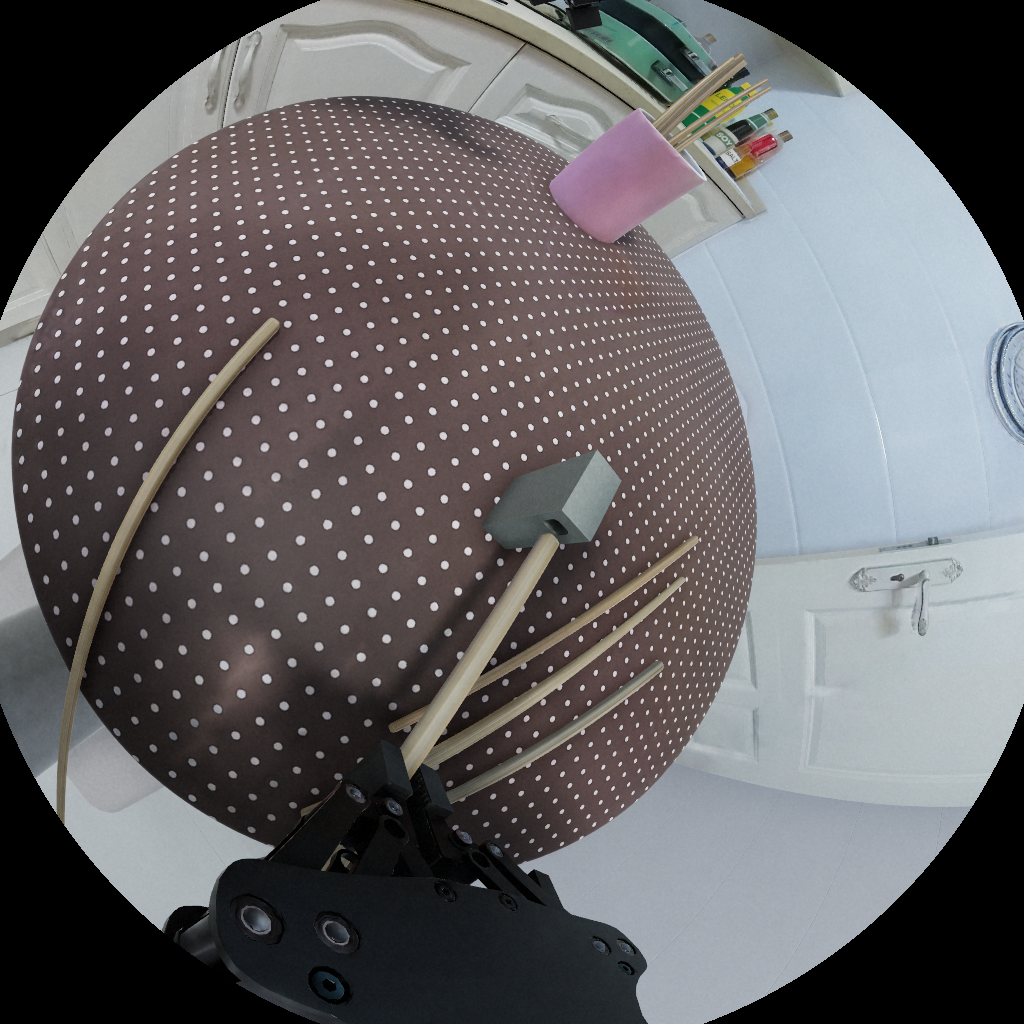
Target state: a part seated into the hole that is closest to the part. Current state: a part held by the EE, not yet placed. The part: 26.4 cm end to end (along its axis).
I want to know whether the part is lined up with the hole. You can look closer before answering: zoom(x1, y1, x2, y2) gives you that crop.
zoom(490, 480, 620, 610)
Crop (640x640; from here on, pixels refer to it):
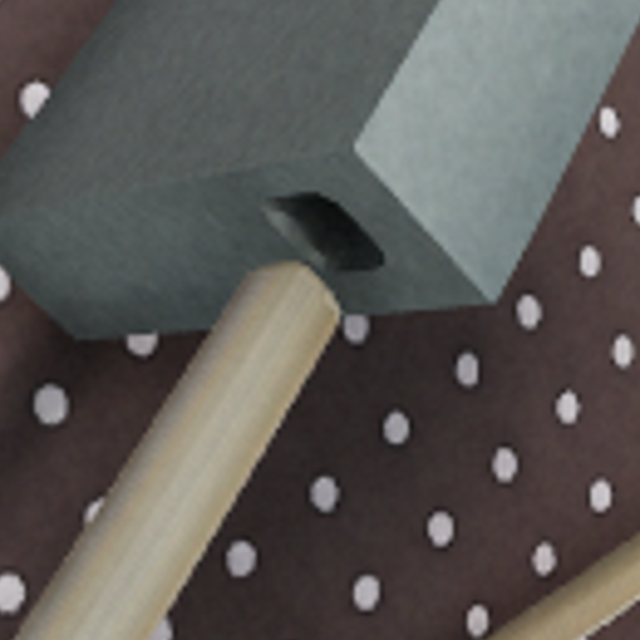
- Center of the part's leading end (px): (301, 284)
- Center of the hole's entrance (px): (323, 234)
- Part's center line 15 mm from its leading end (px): (206, 439)
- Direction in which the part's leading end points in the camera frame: [0.49, -0.67, 0.56]
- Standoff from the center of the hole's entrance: 2.8 mm
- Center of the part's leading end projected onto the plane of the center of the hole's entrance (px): (318, 255)
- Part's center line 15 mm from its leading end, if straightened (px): (202, 449)
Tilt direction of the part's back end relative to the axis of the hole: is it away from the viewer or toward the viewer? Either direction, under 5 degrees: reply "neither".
Toward
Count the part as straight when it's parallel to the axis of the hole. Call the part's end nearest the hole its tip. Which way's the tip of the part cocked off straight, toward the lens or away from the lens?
Away
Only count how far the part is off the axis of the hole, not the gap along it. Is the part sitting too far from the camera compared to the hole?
Yes
